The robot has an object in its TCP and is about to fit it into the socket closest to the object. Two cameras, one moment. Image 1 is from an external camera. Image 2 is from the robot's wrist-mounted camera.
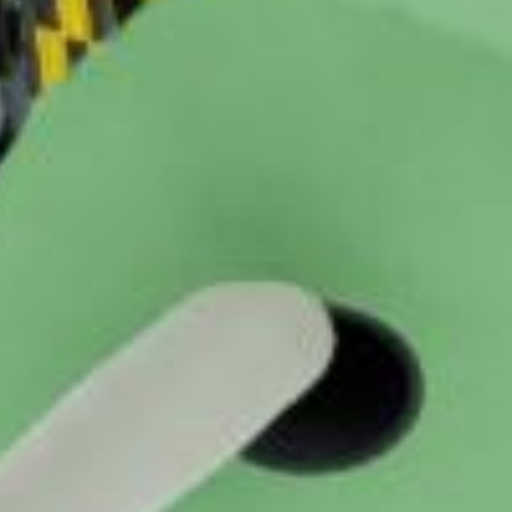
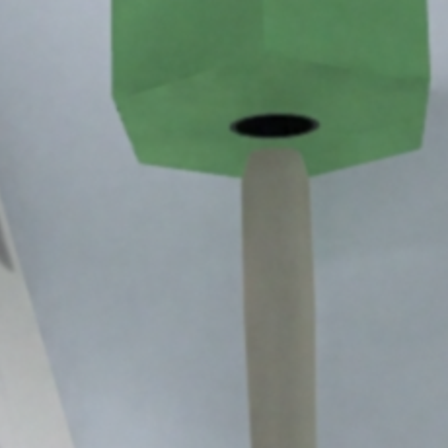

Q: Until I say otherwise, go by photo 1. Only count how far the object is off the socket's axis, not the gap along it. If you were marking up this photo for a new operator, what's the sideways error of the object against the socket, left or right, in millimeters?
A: Left, 1 mm

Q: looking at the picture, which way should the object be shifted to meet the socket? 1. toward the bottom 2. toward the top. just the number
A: 1

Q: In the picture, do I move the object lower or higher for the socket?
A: Move it lower in the picture.

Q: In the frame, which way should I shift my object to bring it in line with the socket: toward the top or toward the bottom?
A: bottom
